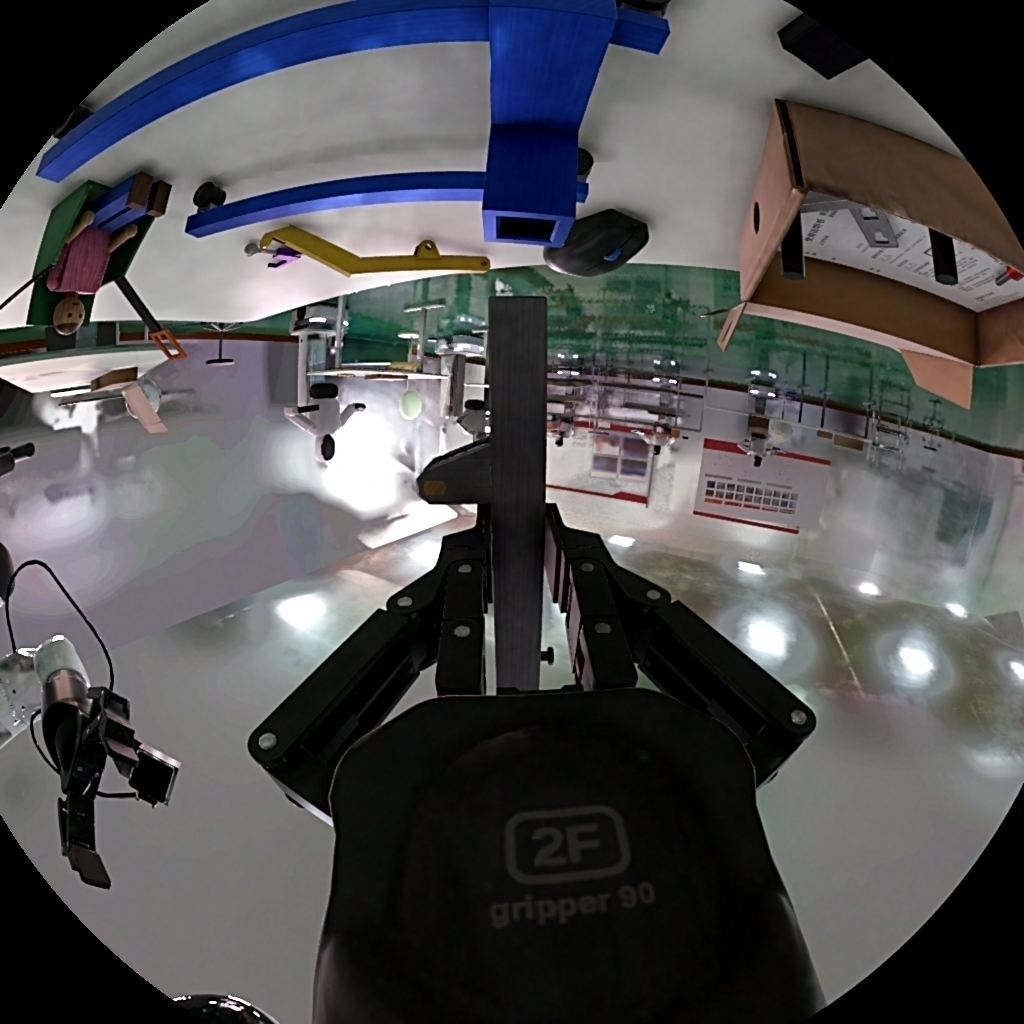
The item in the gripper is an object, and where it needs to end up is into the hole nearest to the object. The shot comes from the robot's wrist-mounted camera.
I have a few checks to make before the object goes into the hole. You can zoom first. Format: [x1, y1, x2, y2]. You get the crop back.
[330, 50, 730, 450]
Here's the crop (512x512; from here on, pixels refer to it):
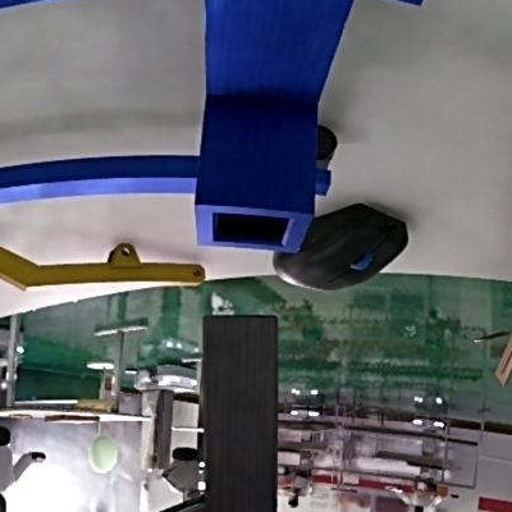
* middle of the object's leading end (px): [238, 320]
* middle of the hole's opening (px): [250, 230]
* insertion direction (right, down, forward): [0.06, -0.96, -0.27]
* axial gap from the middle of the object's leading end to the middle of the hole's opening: 3.00 cm
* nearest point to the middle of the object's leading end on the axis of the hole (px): [244, 322]
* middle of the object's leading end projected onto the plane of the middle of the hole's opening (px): [245, 227]
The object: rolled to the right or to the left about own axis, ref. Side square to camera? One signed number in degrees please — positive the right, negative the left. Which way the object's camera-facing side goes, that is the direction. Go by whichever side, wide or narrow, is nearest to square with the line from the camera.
3
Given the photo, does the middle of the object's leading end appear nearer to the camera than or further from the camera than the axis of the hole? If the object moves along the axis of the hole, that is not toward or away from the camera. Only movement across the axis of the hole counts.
nearer
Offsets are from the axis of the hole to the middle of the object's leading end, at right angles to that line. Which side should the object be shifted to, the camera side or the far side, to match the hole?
The far side, 1.9 mm.
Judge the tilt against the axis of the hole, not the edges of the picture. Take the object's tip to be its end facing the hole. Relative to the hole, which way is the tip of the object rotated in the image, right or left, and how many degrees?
Left, 4 degrees
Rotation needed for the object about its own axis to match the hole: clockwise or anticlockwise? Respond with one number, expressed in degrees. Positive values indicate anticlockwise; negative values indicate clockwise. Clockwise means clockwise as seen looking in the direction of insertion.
0
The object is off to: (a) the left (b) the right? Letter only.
a
